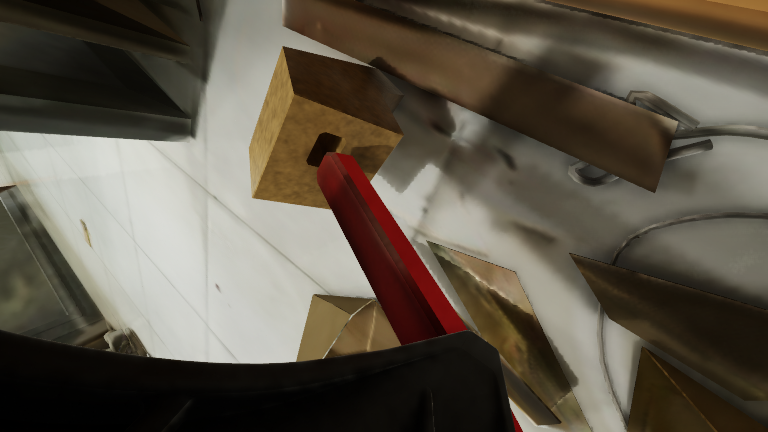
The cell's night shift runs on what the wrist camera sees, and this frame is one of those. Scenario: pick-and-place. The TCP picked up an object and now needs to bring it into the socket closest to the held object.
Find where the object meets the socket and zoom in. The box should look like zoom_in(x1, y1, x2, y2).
zoom_in(220, 100, 440, 320)
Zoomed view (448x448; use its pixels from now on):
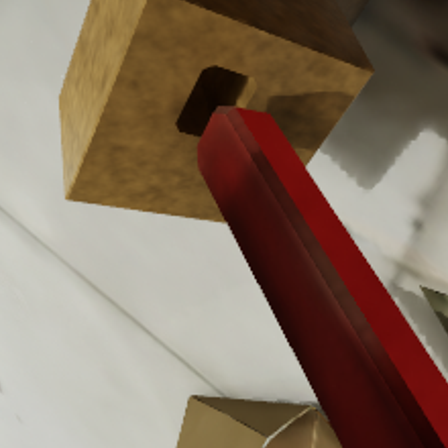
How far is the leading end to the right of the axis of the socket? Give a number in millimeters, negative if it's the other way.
1
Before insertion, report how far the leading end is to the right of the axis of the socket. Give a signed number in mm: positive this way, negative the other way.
1
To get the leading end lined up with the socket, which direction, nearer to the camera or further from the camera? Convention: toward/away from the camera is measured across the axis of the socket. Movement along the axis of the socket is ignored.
nearer
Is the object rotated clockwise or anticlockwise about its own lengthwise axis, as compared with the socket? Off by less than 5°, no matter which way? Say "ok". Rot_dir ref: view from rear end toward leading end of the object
ok
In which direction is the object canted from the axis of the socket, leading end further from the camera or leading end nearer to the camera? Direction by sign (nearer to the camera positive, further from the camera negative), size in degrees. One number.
1
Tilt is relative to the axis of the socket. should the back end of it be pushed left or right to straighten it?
left
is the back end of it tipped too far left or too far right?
right
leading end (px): [226, 128]
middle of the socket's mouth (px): [216, 105]
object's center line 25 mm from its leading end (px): [265, 196]
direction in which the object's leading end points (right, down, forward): [-0.46, -0.73, 0.51]
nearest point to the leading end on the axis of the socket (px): [220, 120]
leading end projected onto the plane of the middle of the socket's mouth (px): [221, 113]
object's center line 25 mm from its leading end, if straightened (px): [248, 201]
